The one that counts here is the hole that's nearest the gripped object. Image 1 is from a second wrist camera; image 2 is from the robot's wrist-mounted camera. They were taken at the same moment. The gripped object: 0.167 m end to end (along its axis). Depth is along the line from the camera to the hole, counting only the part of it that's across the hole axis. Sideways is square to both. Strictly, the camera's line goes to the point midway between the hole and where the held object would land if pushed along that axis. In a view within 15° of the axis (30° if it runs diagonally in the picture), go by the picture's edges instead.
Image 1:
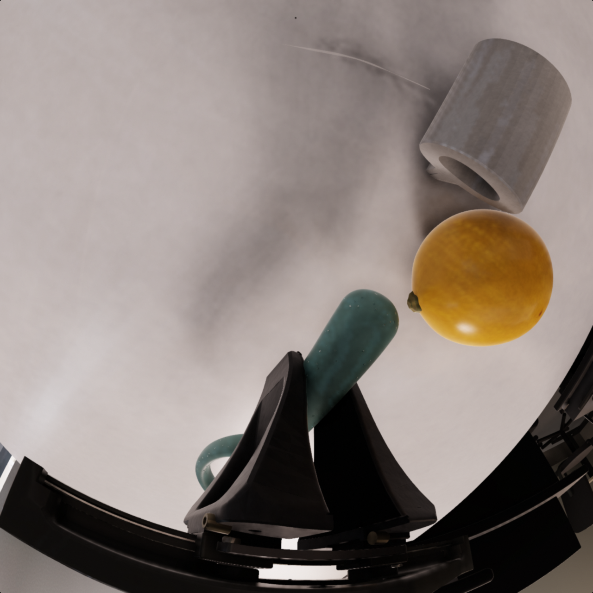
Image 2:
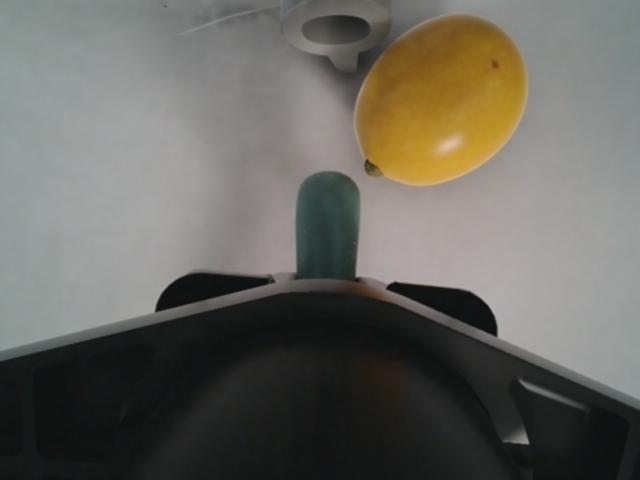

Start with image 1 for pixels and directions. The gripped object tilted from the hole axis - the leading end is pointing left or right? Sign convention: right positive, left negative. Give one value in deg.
1
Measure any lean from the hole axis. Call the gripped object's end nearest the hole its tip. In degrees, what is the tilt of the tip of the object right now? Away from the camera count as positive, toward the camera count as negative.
+5°
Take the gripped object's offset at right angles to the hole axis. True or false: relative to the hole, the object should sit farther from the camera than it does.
False
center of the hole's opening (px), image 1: [470, 178]
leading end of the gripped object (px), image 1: [384, 296]
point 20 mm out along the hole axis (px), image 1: [441, 227]
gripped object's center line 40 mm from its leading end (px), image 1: [323, 375]
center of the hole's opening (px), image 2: [336, 30]
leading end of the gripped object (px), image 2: [330, 171]
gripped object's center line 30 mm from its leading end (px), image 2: [325, 250]
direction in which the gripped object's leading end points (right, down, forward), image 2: [0.06, -1.00, 0.03]
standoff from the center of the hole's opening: 0.051 m
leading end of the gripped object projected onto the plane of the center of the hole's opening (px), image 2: [330, 34]
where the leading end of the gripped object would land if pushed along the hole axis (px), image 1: [462, 174]
